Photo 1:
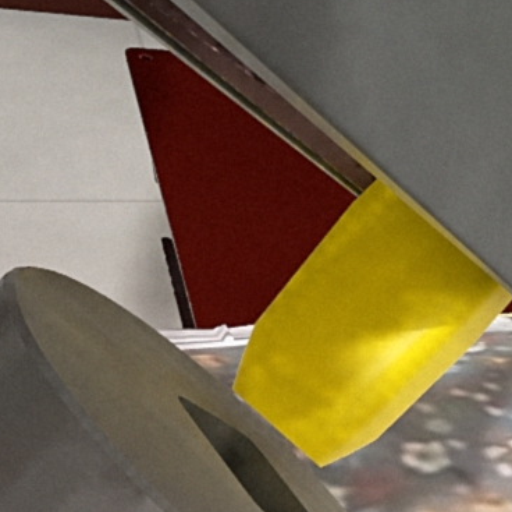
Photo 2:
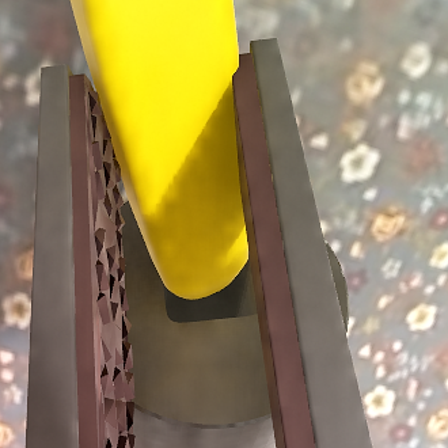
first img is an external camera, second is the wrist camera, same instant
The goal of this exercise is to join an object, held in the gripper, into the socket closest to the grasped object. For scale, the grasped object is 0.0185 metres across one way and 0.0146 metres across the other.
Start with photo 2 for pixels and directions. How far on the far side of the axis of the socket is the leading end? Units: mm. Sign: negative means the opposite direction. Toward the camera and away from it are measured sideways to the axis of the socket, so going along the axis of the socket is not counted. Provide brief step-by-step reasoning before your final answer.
Photo 2: leading end at (202, 275), socket at (211, 285)
Photo 1: leading end at (277, 429), socket at (256, 472)
Let g be the gap along the axis, d the offset away from photo 2's camera, and s the offset to the right in photo 2
s ≈ -1.9 mm
In photo 2 it looks 1.8 mm out along the axis: 0.51 g + 0.86 d + 0.01 s = 1.8
In photo 1 it looks 5.1 mm out along the axis: 0.98 g + 0.14 d - 0.16 s = 5.1
Solving: g = 5.0 mm, d = -0.9 mm
So: -0.9
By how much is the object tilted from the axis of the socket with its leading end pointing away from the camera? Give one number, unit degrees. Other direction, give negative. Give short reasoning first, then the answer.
If it were straight, the object would be seen about 32° from end-on
It's seen about 35° from end-on
Its tail end leans 35 - 32 = 3° away from the camera, so its leading end points towards the camera
So: -3
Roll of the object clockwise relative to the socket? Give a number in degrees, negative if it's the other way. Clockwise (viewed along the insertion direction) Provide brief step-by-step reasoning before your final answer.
Across its leading end, its midline runs from (170, 289) to (233, 261)
Matched to the socket, that would run from (168, 281) to (236, 269)
So it's rolled about 16° counterclockwise
So: -16
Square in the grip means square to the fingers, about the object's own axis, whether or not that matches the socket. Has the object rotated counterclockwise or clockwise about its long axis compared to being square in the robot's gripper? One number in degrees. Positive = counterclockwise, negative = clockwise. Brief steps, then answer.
Across its leading end, its midline runs from (170, 289) to (233, 261)
Square in the fingers, that would run from (168, 279) to (236, 271)
So it's rolled about 20° counterclockwise
So: +20
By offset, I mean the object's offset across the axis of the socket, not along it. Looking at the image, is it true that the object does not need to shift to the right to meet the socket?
No
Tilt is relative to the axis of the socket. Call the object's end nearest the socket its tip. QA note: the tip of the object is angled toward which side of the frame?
Right
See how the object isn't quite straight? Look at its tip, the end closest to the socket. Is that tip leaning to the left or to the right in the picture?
Right
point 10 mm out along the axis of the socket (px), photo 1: (320, 413)
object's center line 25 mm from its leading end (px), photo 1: (420, 274)
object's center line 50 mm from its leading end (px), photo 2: (161, 57)
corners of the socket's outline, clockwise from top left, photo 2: (160, 257), (250, 250), (264, 314), (167, 324)
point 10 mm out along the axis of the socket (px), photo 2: (214, 259)
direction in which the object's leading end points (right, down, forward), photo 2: [0.09, 0.63, 0.77]
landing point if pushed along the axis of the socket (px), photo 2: (201, 287)
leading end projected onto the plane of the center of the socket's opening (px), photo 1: (245, 458)
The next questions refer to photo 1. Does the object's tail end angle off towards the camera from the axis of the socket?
no
